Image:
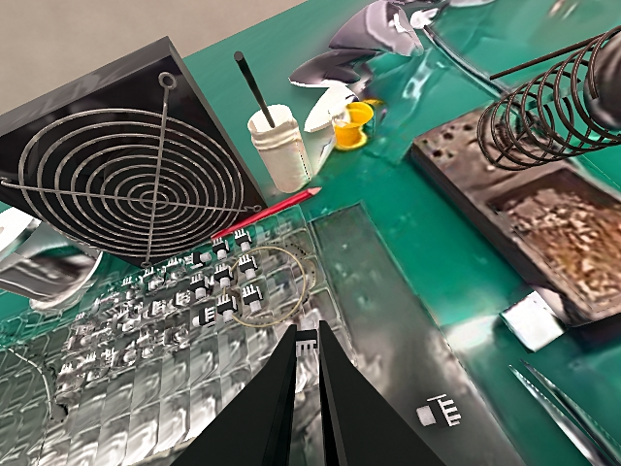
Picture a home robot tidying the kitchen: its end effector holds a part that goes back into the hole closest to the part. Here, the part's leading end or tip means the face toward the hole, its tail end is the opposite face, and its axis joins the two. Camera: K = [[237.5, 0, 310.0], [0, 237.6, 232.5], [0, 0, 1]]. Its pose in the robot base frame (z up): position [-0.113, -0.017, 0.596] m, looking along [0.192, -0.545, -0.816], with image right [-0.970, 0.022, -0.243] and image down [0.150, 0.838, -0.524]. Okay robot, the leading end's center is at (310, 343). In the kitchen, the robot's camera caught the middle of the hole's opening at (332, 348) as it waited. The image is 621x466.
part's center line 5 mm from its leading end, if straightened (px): (307, 342)
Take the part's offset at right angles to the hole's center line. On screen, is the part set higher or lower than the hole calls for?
lower
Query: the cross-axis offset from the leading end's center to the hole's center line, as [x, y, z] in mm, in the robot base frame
[-6.4, -0.8, 0.0]
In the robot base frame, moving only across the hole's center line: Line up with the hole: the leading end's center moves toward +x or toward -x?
-x
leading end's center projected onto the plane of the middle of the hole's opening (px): (321, 350)
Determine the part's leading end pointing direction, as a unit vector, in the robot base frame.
[0.03, 0.22, -0.98]
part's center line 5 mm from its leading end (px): (307, 339)
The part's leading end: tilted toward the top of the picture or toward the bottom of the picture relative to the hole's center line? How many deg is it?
13° down
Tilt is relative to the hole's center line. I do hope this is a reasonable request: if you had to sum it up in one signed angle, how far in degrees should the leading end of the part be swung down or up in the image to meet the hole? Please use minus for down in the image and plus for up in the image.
+13°
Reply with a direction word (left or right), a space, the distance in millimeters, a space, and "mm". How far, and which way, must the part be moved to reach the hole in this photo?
right 6 mm
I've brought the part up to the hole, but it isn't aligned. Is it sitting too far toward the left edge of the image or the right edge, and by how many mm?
The left edge, 6 mm
